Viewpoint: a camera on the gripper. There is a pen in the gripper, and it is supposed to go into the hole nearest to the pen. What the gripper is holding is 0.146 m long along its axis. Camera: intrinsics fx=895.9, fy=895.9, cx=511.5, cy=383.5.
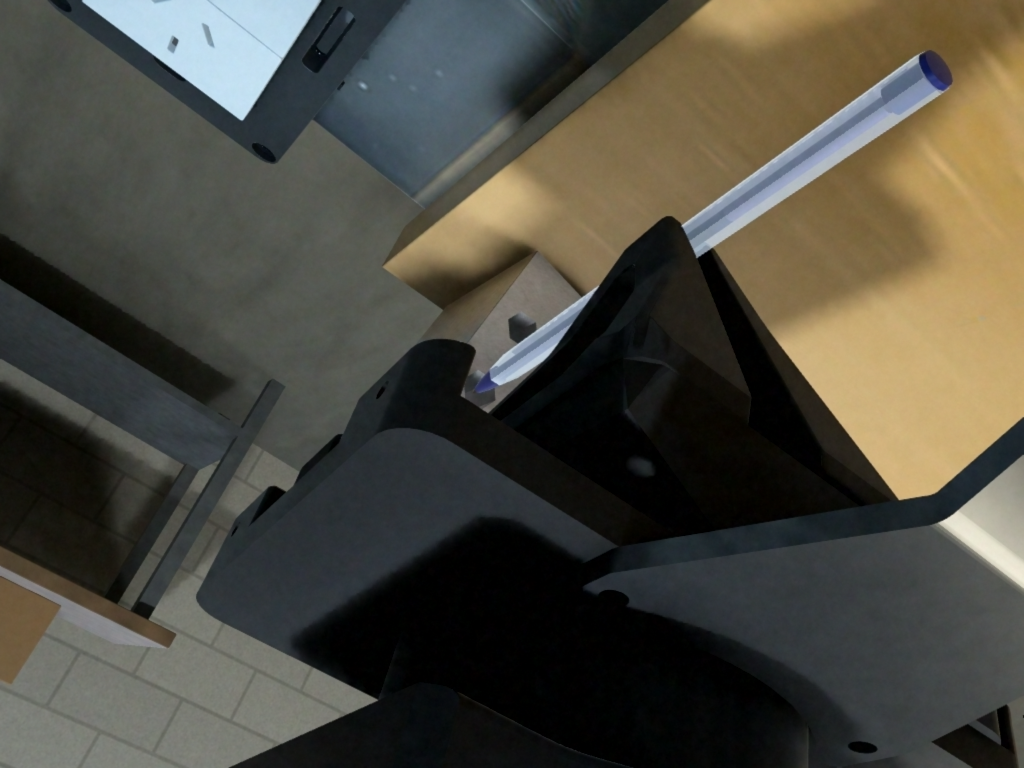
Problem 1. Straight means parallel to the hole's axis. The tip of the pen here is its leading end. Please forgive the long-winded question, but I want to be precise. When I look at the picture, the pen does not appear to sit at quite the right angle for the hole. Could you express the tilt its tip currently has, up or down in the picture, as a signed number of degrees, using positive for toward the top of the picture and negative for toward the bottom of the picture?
-7°
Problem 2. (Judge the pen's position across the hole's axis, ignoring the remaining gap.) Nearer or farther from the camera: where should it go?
farther
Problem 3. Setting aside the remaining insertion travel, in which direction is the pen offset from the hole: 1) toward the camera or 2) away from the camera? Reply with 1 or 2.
1
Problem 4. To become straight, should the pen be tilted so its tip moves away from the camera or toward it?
It should be tilted so its tip moves away from the camera.
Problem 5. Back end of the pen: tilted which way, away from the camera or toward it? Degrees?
Away from the camera, 3°
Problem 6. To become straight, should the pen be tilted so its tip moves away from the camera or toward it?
It should be tilted so its tip moves away from the camera.
